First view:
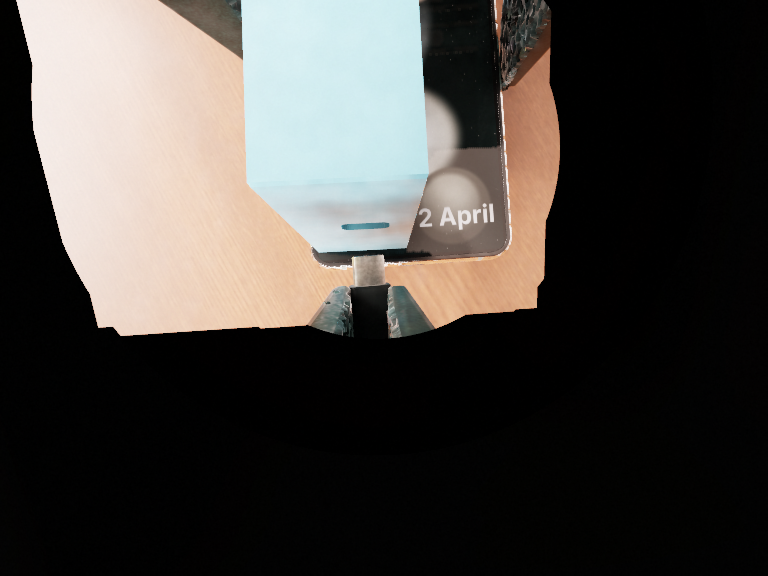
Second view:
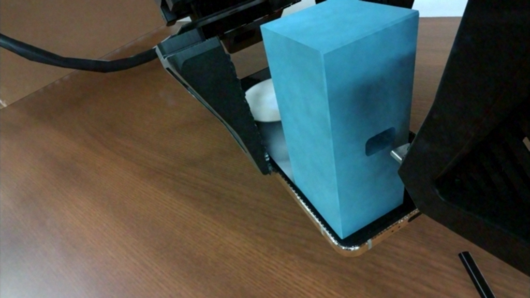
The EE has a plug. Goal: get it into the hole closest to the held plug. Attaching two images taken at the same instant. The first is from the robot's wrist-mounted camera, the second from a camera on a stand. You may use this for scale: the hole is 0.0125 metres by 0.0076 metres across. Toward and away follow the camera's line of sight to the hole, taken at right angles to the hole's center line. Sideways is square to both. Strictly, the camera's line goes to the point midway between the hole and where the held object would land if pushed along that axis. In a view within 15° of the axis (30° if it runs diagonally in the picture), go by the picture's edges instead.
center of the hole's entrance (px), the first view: (365, 226)
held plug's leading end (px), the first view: (367, 255)
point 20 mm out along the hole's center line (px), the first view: (369, 303)
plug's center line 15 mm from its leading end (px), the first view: (371, 313)
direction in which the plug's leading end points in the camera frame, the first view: [-0.06, -0.99, -0.15]
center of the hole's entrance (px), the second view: (380, 141)
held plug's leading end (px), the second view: (399, 148)
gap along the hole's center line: 8.0 mm
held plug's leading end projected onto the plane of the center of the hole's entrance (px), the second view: (381, 136)
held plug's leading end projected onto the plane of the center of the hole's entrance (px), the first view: (366, 224)

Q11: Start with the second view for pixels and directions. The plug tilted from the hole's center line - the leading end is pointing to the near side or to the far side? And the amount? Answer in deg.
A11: 10 degrees to the near side

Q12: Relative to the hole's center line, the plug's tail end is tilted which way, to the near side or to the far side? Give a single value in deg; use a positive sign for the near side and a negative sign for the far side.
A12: -10

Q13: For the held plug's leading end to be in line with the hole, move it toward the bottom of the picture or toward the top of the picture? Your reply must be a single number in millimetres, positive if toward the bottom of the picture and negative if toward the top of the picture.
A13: 1.5

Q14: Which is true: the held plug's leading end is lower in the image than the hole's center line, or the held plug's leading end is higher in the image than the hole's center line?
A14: higher

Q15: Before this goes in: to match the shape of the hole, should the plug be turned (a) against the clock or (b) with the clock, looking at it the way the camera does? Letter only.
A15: a

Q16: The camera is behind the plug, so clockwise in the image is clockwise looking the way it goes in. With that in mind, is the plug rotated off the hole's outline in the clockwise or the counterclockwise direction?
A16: It's rotated off in the clockwise direction.
